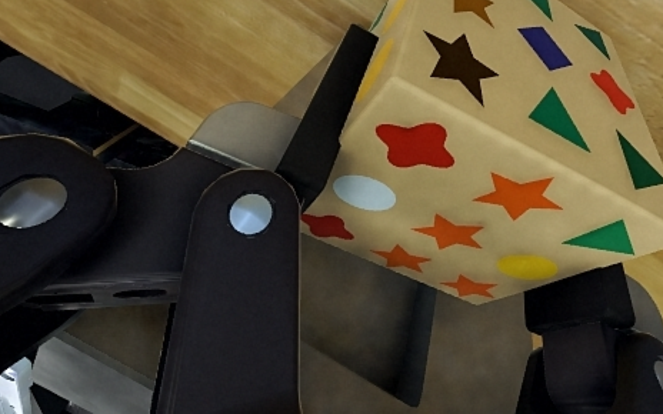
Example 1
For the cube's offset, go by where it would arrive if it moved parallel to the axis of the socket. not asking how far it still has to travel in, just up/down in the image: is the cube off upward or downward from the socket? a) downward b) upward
b

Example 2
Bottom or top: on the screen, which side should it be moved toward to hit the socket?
bottom

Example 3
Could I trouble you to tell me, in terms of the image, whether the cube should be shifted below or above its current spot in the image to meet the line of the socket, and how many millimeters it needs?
Below, 2.7 mm

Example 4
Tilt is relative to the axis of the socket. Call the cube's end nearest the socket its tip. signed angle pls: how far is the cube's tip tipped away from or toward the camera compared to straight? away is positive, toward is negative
+12°

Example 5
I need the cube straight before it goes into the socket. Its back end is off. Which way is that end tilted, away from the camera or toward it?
Toward the camera.

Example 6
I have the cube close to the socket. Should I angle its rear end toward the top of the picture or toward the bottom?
Top

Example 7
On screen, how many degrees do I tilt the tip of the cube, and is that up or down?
3°, down

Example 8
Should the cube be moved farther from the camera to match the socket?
No

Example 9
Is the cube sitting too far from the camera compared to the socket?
Yes

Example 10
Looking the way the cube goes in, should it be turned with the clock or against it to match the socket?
With it

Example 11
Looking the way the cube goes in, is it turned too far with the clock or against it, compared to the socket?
Against it
